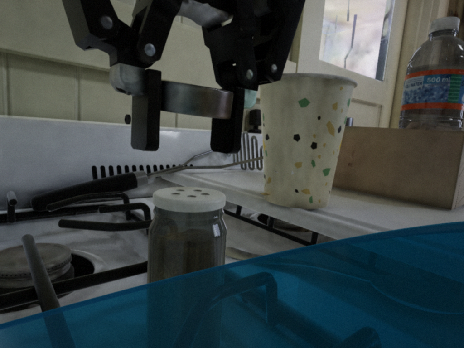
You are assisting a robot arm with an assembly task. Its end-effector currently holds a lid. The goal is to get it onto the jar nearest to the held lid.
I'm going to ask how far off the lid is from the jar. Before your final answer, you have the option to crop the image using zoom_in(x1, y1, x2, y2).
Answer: zoom_in(70, 60, 270, 260)
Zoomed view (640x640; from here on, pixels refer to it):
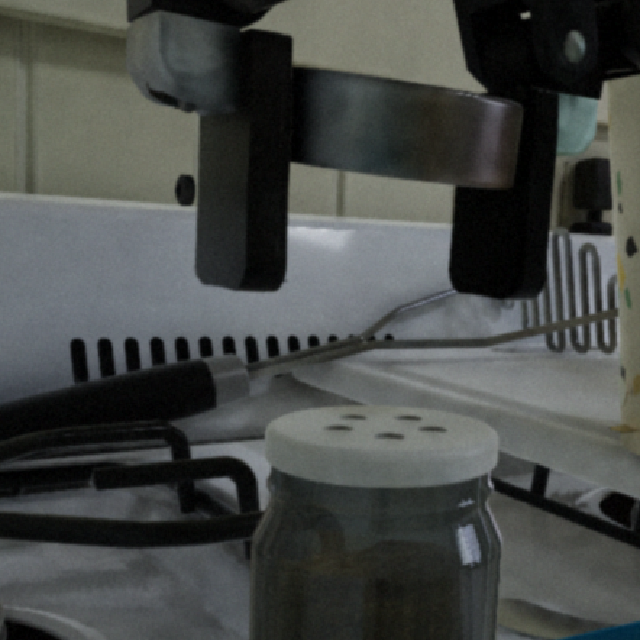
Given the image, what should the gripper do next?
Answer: Swing the lid's top 4° to the left and 6° away from the viewer, pivoting on its leading end. Shift the lid 1.9 mm to the right and 4.1 mm toward the viewer. Then push it straight on.
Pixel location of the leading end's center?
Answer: (384, 170)
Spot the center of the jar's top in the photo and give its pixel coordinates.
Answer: (384, 425)
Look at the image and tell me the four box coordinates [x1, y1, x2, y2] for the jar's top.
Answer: [266, 404, 496, 452]
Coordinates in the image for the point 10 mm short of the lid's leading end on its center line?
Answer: (391, 110)
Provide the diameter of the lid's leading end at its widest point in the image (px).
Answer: 264 px
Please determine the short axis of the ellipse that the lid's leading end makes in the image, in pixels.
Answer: 12 px
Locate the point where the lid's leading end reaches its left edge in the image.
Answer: (252, 152)
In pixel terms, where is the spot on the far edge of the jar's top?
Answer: (384, 404)
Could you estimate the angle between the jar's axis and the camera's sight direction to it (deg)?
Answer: 78°
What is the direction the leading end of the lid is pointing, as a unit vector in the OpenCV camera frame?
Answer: [-0.14, 0.97, 0.22]
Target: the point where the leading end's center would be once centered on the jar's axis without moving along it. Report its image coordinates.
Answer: (396, 170)
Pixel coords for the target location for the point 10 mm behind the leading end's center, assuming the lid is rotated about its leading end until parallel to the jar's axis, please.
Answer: (387, 110)
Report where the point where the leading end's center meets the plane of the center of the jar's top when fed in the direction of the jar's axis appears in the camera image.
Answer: (373, 420)
